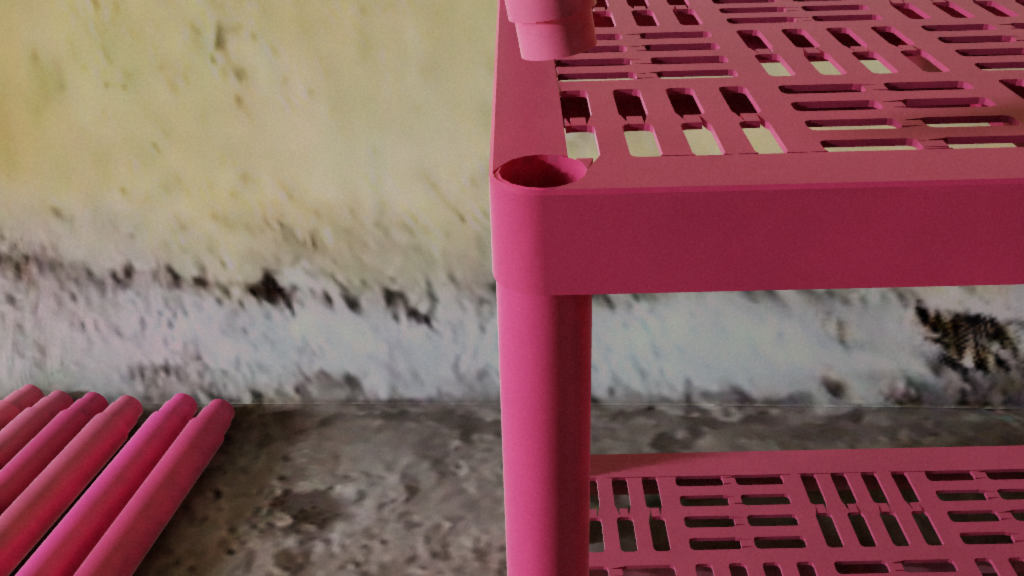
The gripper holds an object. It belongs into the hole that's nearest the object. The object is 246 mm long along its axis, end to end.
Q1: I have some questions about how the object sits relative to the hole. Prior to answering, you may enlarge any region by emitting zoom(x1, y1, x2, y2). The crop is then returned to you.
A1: zoom(450, 0, 710, 260)
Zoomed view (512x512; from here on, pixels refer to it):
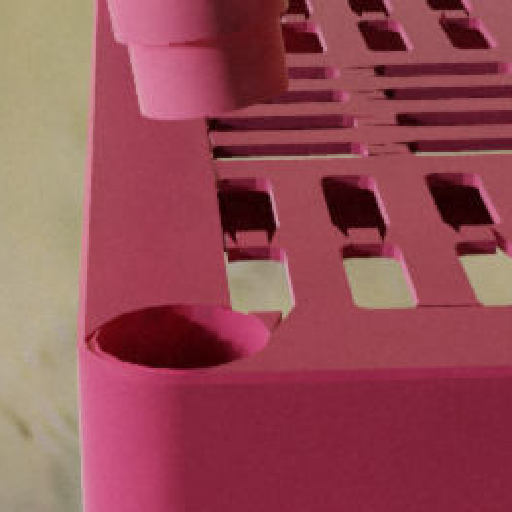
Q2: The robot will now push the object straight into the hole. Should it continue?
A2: Not yet. Swing the object's top 9.5 deg right and 2.3 deg toward the camera, pivoting on its leading end. Move the object 4.1 mm left and 5.0 mm toward the camera. Then guide it straight in.
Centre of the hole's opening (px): (182, 337)
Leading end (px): (214, 97)
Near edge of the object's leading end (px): (214, 115)
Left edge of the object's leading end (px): (140, 111)
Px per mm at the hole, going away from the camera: 3.0
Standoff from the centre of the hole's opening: 28.5 mm
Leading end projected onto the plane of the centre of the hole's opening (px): (215, 321)
